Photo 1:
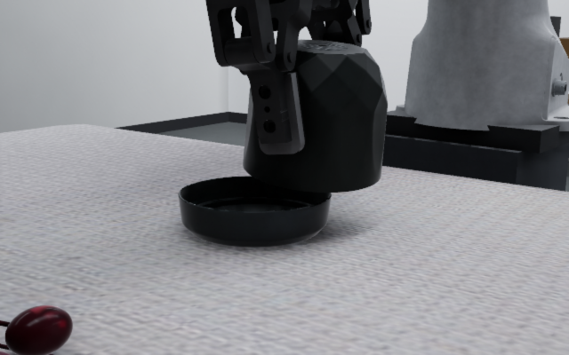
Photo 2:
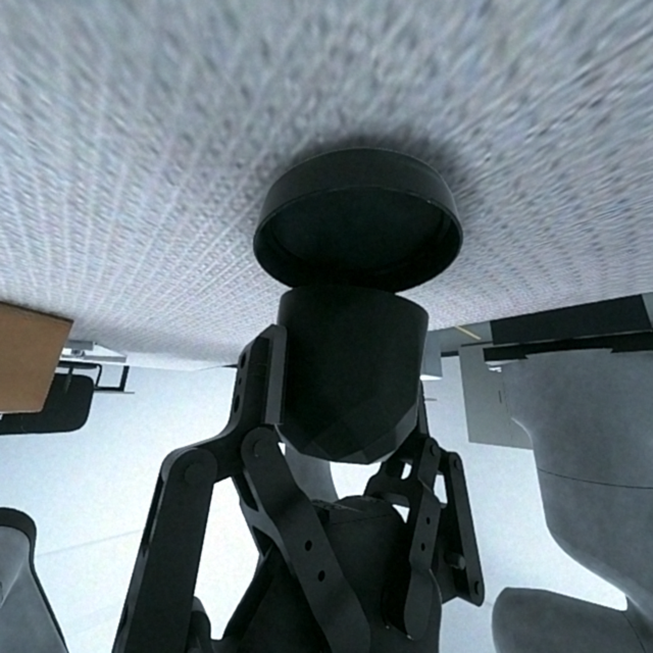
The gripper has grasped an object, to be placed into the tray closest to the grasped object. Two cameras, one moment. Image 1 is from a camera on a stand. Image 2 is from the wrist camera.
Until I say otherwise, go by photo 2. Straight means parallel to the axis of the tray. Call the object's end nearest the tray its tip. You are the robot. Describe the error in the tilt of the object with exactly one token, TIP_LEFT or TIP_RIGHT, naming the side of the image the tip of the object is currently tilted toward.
TIP_RIGHT
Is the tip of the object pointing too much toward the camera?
Yes
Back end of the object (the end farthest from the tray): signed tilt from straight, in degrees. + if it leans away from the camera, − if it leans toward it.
2°
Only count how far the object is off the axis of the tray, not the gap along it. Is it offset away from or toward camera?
Away
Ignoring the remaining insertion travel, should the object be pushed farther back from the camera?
No.
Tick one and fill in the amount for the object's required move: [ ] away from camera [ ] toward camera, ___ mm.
Toward camera, 31 mm
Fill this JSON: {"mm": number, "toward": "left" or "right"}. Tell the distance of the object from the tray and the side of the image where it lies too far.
{"mm": 1, "toward": "left"}
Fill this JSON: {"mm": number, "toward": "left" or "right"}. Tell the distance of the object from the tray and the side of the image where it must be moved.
{"mm": 1, "toward": "right"}
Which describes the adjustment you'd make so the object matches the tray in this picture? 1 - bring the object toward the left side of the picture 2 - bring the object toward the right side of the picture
2
